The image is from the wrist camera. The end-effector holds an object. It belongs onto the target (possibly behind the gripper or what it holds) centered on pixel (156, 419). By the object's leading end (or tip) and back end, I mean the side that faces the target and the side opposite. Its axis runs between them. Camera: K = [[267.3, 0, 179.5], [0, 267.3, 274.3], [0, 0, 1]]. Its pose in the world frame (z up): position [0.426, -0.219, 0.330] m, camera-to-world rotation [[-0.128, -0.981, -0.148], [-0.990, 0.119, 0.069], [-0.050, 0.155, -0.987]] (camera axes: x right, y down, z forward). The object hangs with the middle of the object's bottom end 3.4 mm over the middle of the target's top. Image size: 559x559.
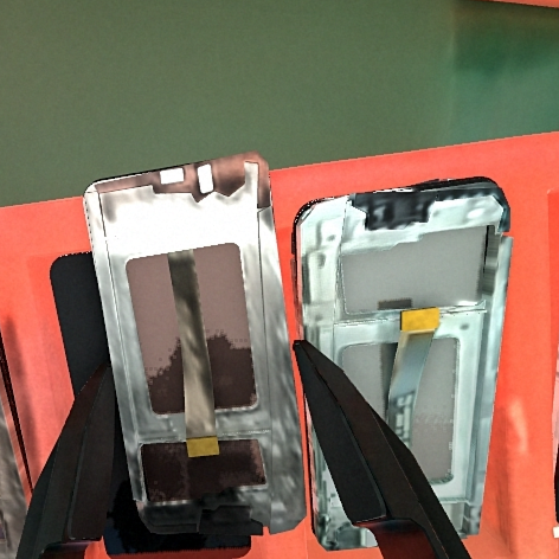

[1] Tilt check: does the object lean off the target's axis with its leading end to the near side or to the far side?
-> Far side
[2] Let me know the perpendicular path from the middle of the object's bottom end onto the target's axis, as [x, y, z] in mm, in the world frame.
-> [-27.9, 22.8, 0.0]
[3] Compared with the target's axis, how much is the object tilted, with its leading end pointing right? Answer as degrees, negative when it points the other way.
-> 0
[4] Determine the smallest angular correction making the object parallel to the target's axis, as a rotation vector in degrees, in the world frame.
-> [0, -2, 0]
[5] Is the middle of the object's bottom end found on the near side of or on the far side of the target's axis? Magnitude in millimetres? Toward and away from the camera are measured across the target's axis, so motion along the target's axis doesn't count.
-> Near side, 32 mm
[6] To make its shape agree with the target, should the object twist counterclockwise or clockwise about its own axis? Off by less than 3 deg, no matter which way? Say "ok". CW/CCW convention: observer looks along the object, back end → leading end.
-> ok
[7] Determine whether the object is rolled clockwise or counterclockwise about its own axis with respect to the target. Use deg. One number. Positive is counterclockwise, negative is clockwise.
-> 1
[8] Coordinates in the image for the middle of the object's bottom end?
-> [199, 360]
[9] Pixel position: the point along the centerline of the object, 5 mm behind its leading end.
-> [200, 365]
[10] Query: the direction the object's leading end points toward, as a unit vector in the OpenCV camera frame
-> [0.05, -0.13, 0.99]
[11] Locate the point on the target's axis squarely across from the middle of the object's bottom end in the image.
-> [155, 424]
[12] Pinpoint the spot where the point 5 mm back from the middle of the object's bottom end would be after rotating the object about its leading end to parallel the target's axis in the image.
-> [200, 366]
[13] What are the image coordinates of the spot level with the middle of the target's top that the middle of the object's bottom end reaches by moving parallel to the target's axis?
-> [199, 356]
